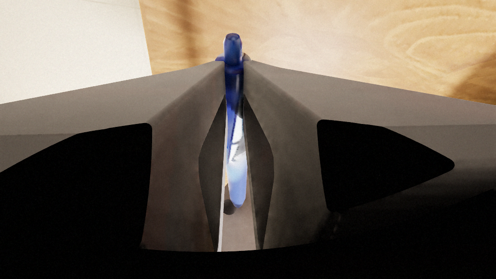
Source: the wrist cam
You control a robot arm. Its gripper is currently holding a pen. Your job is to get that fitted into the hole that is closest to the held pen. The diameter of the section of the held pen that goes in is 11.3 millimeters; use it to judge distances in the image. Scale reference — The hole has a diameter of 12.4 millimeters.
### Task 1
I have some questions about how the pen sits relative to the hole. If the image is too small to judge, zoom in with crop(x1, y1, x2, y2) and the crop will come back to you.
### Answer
crop(190, 150, 290, 250)
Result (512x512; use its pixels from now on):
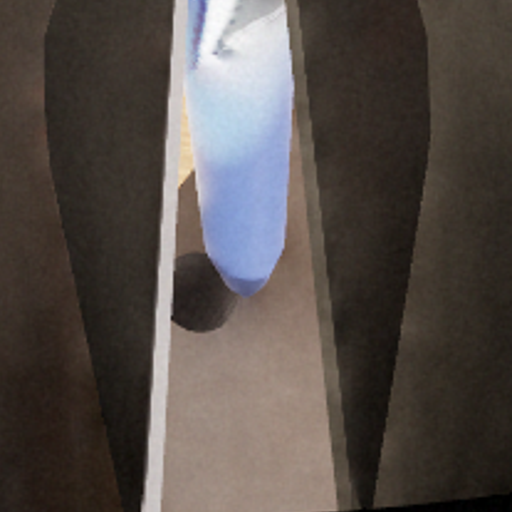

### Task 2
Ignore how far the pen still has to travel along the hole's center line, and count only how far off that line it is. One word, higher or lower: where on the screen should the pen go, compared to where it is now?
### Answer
lower

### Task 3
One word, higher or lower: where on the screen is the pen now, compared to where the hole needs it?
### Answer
higher

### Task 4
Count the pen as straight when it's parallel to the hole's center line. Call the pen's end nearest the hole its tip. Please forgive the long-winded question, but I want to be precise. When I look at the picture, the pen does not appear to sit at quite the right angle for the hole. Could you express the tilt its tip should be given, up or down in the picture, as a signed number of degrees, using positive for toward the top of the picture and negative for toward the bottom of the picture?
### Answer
-2°

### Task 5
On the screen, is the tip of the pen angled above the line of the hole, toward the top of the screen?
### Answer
Yes

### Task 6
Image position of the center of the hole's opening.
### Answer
(199, 291)

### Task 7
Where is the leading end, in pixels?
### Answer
(246, 289)

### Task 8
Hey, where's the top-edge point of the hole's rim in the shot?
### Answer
(201, 252)

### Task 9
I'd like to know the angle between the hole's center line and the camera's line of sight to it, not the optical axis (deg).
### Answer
24°

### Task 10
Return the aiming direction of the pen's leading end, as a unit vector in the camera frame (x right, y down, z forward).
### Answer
[-0.02, 0.58, 0.81]

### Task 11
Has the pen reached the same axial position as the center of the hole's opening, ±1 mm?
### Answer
yes

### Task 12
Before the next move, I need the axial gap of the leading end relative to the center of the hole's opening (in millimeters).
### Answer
1 mm

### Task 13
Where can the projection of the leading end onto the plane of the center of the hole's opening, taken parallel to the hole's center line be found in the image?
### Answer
(245, 291)
